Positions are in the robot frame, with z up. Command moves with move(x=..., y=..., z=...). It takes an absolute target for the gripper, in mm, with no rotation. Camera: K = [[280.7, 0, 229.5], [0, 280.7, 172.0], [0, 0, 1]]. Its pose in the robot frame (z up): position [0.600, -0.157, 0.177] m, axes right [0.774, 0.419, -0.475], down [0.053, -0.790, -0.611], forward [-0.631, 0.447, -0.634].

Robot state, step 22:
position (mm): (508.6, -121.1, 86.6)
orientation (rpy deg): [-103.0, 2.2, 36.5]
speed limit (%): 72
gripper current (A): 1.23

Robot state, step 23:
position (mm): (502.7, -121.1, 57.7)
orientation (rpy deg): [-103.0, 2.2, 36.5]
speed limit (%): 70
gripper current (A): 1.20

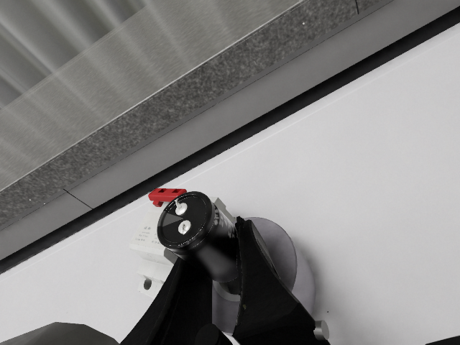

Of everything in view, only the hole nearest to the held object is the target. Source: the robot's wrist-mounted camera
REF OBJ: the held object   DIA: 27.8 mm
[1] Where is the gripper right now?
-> (502.7, -121.1, 57.7)
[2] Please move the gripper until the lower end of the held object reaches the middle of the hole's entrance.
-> move(x=500.4, y=-120.3, z=39.5)
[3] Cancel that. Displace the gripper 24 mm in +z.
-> move(x=502.7, y=-121.1, z=81.7)
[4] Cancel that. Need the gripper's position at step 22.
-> (508.6, -121.1, 86.6)
